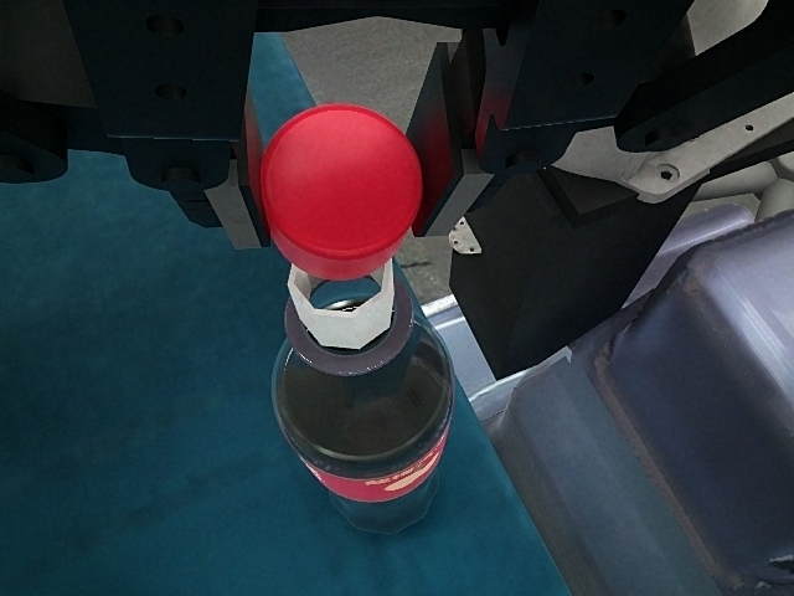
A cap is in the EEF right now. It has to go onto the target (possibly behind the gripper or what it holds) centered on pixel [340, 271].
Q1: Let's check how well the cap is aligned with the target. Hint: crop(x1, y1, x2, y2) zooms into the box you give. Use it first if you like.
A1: crop(170, 0, 520, 350)
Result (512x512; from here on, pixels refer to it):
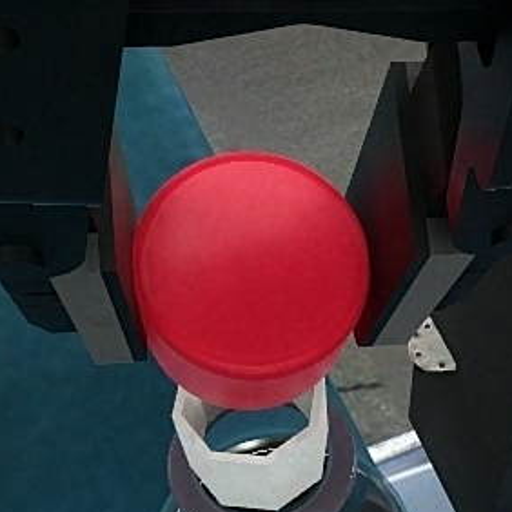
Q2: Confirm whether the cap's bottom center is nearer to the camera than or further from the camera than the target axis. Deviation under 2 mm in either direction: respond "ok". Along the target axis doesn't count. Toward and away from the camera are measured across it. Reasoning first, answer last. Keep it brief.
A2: Bottom at (246, 309), target at (249, 397)
Gap along the axis ≈ 15.7 mm
Pushed straight on, it lands at (257, 366)
Its miss has a component of 28.4 px further from the camera
Scale that way ≈ 5.31 px/mm
Offset = 28.4 / 5.31 = 5.3 mm
Final answer: Further
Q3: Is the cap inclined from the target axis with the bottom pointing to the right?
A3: No
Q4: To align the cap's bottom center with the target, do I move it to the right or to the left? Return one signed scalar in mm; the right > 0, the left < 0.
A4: -2.2
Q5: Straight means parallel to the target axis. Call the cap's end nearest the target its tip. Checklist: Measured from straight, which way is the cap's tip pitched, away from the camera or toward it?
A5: The tip is pitched 20° away from the camera.
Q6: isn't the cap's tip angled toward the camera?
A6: no
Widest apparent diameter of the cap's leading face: 207 px
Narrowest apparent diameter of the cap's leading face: 196 px
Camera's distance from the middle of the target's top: 14.4 cm
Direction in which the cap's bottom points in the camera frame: [-0.14, 0.17, 0.98]
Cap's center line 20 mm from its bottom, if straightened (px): (229, 215)
